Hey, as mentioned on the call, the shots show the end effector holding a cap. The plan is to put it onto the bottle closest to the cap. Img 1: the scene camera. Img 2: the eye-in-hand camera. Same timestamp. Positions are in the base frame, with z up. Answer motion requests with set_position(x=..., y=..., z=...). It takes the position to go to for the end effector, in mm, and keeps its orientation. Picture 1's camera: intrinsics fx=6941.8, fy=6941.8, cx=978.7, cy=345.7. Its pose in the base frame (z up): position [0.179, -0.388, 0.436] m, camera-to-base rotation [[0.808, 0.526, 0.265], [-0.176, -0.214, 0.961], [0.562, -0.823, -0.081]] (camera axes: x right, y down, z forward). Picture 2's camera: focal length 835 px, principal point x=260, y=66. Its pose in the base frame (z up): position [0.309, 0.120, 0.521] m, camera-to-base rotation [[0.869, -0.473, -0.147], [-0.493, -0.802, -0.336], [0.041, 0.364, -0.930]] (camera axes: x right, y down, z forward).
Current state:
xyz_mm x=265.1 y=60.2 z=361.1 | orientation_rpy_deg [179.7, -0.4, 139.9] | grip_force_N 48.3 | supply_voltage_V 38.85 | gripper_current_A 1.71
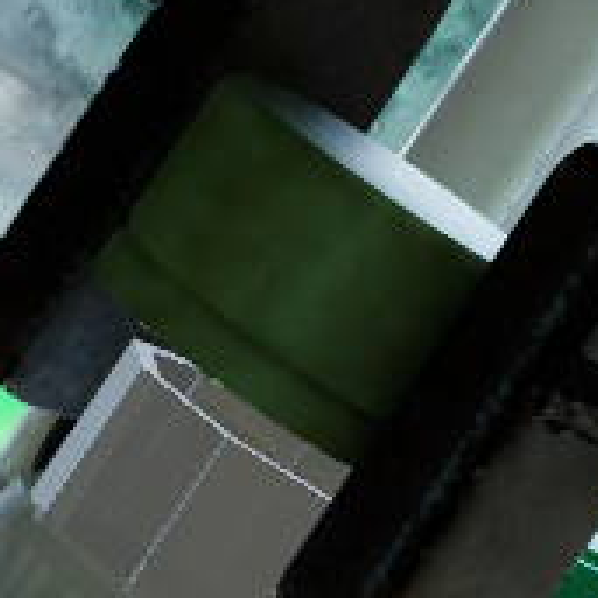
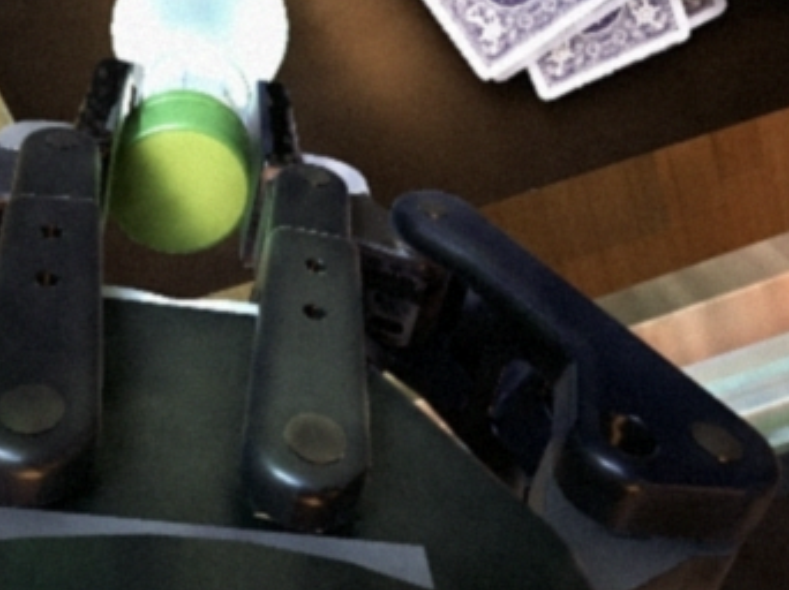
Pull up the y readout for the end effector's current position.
60.2 mm

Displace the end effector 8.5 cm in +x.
set_position(x=350.1, y=60.2, z=361.1)

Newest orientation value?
[179.7, -0.4, 139.9]
